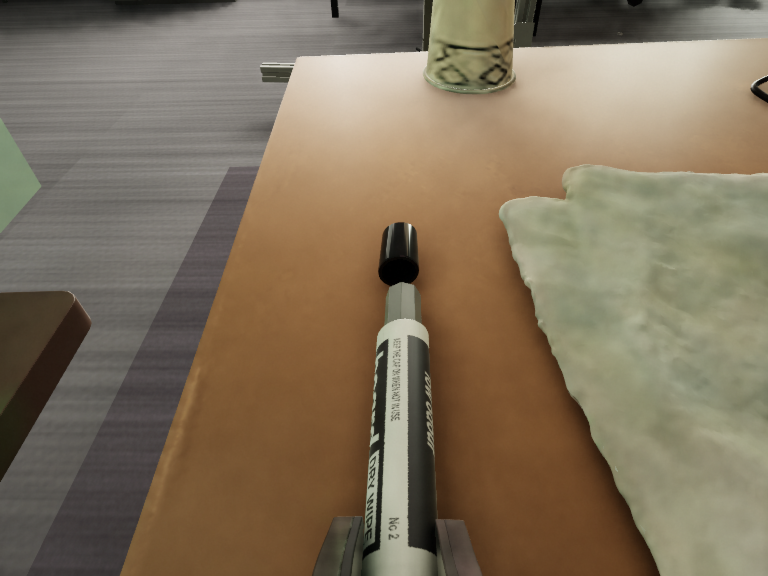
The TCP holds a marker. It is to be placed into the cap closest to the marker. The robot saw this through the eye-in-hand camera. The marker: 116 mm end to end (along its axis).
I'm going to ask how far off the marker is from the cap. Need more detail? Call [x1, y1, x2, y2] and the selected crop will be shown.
[320, 250, 480, 410]
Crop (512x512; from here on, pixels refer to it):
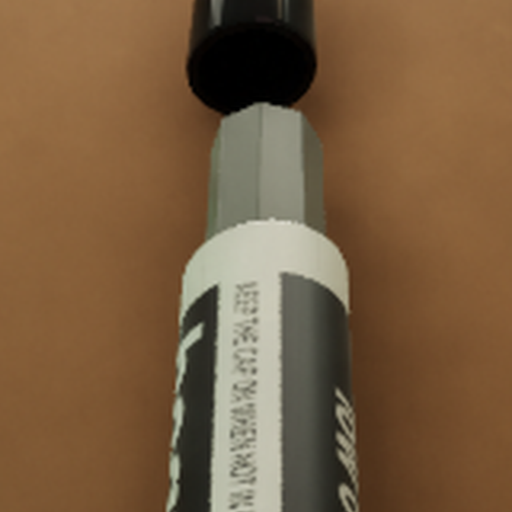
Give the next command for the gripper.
Swing the marker's rear end 8 degrees to the far side, pivoting on its leading end. Move the marker 2.0 mm left. Then push it straight in.
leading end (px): [266, 147]
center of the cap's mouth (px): [251, 70]
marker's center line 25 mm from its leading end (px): [264, 283]
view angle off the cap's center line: 42 degrees
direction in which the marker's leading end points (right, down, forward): [0.04, -0.59, 0.81]
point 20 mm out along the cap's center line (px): [248, 181]
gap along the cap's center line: 14.3 mm
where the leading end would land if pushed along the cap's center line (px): [267, 69]
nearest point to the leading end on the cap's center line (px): [249, 148]
